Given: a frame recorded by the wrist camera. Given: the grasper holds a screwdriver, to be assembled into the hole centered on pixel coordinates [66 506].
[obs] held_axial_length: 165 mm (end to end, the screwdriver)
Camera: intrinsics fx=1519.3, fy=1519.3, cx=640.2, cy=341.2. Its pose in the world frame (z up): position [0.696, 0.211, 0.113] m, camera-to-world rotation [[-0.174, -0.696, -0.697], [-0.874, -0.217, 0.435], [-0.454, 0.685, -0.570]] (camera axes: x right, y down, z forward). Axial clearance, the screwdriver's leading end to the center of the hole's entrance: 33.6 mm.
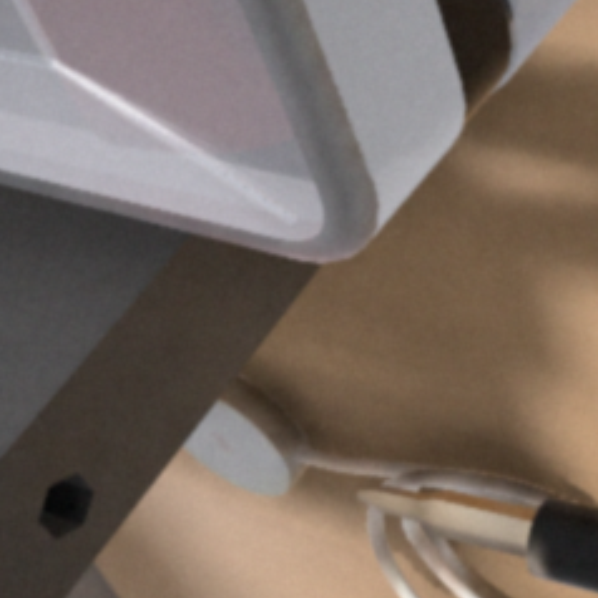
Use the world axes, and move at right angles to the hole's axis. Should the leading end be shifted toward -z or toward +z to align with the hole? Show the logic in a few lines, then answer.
Move toward the bottom of the picture ≈ 9.4 mm, along [-0.47, -0.02, 0.88]
Move further from the camera ≈ 0.4 mm, along [-0.88, -0.04, -0.47]
z: 9.4 × 0.88 + 0.4 × -0.47 = 8.1 mm
So: +z
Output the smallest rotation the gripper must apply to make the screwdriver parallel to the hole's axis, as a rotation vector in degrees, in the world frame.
[-6, 0, 4]
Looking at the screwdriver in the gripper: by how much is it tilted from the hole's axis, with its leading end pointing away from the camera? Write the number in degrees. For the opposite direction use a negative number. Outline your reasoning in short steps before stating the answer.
If it were straight, the screwdriver would be seen about 54° from end-on
It's seen about 60° from end-on
Its tail end leans 60 - 54 = 6° further from the camera, so its leading end points nearer to the camera
So: -6
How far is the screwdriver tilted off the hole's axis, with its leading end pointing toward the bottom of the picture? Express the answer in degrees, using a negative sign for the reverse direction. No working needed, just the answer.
3
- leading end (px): (360, 493)
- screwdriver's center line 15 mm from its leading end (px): (508, 528)
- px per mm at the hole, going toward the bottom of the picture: 10.3
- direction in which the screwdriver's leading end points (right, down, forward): [-0.92, -0.17, 0.36]
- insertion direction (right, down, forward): [-0.87, -0.19, 0.47]
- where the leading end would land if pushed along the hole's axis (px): (98, 415)
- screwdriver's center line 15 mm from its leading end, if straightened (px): (497, 534)
